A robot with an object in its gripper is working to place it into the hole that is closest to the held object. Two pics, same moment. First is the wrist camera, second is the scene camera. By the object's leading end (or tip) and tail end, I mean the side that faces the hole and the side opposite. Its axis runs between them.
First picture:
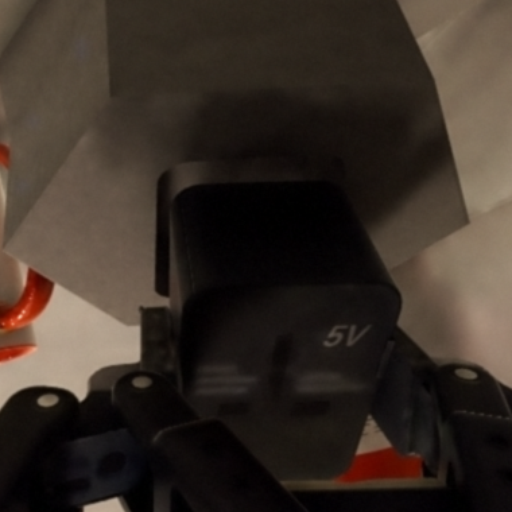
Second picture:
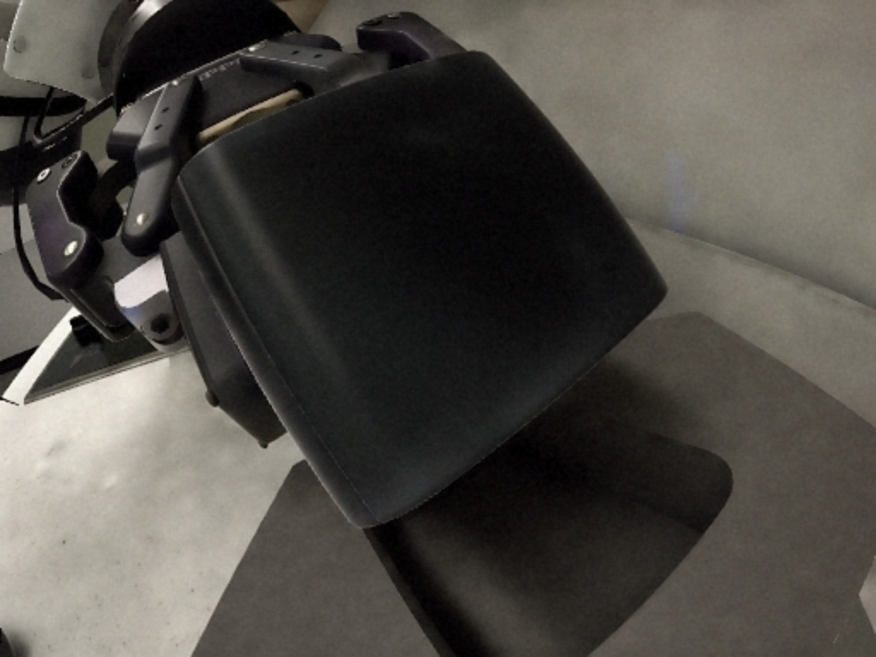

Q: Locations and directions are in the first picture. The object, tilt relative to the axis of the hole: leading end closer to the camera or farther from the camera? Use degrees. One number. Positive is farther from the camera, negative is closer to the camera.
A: +21

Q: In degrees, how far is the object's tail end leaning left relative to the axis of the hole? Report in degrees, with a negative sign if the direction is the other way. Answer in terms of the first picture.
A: -2

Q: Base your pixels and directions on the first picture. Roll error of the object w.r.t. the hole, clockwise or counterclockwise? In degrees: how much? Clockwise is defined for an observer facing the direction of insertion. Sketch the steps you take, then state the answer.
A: Across its leading end, its midline runs from (168, 290) to (329, 286)
Matched to the hole, that would run from (168, 290) to (329, 286)
So it's rolled about 0°
Answer: 0 deg

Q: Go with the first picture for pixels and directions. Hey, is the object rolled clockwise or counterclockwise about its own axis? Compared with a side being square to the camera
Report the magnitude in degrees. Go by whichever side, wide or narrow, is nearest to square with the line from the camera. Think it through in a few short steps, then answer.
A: Across its leading end, its midline runs from (168, 290) to (329, 286)
Square to the camera, that would run from (171, 305) to (330, 270)
So it's rolled about 15° clockwise
Answer: 15 deg clockwise
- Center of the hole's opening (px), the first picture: (238, 238)
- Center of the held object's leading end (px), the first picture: (249, 288)
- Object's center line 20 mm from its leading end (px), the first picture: (261, 338)
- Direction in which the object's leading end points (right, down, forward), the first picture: [-0.01, -0.58, 0.81]
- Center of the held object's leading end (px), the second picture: (459, 410)
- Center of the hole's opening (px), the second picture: (493, 484)
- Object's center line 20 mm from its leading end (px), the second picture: (395, 315)
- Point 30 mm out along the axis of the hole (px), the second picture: (428, 351)
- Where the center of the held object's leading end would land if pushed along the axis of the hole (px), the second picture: (494, 482)
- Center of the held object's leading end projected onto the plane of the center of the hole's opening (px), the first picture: (239, 237)
